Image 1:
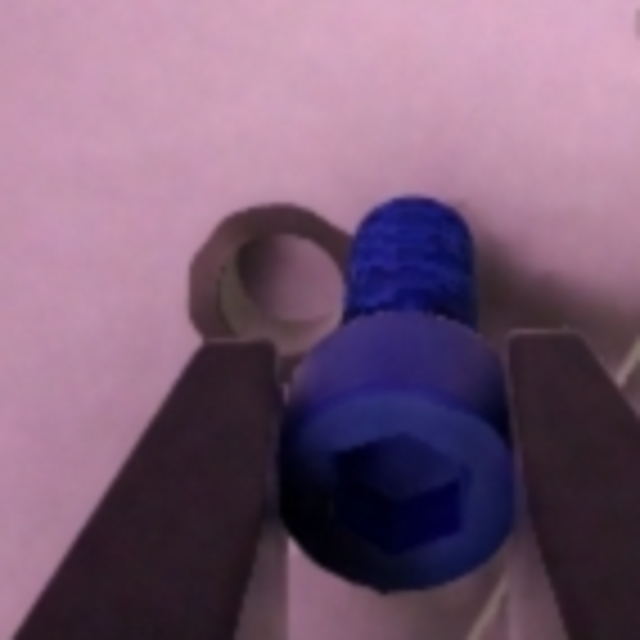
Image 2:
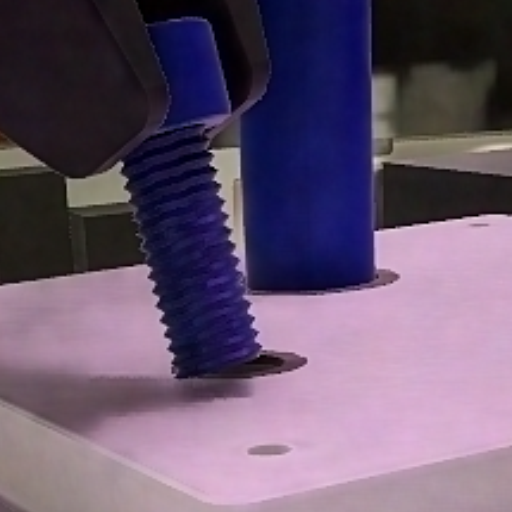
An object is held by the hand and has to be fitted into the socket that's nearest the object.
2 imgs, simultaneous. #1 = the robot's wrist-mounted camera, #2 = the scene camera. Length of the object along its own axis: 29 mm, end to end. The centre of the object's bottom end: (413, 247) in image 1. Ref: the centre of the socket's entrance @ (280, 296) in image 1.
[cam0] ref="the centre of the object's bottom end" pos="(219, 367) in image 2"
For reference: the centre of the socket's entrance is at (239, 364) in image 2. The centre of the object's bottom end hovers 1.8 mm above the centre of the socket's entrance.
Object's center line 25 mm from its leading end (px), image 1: (393, 456)
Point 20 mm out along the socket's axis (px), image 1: (239, 385)
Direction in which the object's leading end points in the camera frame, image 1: [-0.02, -0.42, 0.91]
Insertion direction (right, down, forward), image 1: [-0.03, -0.19, 0.98]
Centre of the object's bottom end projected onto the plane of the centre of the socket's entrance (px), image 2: (221, 387)
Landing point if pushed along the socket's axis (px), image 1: (414, 241)

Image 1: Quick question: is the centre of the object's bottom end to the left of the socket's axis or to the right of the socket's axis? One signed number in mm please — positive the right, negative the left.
9

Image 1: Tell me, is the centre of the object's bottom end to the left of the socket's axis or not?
No

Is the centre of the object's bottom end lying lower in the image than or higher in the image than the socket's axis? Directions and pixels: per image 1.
Higher

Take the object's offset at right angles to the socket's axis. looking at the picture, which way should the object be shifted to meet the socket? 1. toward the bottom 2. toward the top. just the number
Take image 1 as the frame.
1

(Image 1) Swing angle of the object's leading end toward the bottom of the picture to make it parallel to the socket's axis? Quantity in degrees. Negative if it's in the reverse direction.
14

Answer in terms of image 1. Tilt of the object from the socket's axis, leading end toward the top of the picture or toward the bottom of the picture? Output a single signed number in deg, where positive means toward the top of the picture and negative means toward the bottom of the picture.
14

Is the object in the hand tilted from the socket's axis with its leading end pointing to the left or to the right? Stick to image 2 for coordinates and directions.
Right

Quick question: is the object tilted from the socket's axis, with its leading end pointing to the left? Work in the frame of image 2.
No

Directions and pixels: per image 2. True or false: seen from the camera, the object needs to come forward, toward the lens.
False
